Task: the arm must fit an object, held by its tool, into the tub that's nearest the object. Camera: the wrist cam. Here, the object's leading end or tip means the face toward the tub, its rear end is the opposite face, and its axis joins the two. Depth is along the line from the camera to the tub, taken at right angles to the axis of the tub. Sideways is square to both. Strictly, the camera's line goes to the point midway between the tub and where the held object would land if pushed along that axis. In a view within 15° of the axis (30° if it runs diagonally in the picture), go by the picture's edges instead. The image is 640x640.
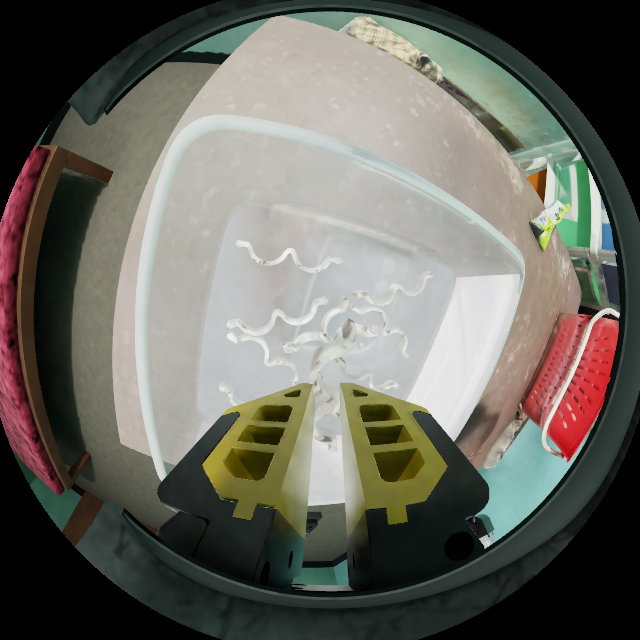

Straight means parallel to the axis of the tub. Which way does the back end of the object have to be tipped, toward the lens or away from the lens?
Toward the lens
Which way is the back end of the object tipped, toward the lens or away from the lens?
Away from the lens
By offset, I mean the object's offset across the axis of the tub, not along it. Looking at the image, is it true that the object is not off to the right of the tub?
Yes
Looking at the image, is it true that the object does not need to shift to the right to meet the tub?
No
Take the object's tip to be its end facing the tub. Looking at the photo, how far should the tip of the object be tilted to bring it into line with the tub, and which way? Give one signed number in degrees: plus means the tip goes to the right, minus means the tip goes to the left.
-15°
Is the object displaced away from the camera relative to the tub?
No
